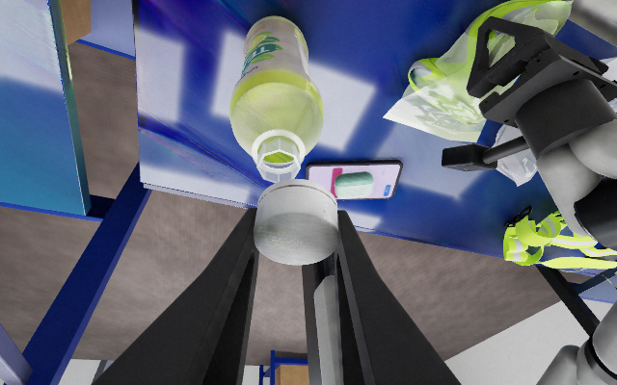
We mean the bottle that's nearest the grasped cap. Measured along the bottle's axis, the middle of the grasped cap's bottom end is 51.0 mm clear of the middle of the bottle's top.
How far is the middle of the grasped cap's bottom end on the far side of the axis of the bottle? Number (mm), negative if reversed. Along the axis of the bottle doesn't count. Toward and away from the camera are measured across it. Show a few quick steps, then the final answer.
Leading end at (297, 209), bottle at (278, 167)
Gap along the axis ≈ 51.0 mm
Pushed straight on, it lands at (292, 138)
Its miss has a component of 28.7 px nearer to the camera
Scale that way ≈ 1.53 px/mm
Offset = 28.7 / 1.53 = 18.8 mm
So: -18.8

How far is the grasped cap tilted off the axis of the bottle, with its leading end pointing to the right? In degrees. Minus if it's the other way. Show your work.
Leading end at (297, 209)
10 mm back along its center line: (296, 229)
If it were straight, that would be at (298, 228)
The difference has a component of 2.2 px to the left
At about 2.75 px/mm, that's 2.2 / 2.75 = 0.8 mm
Its rear end leans asin(0.8 / 10) = 5° that way, so its leading end points to the right
So: 5
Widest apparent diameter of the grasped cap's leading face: 80 px
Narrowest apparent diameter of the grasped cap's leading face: 55 px
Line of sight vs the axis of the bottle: 38°
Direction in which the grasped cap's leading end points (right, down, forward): [0.00, -0.68, 0.73]
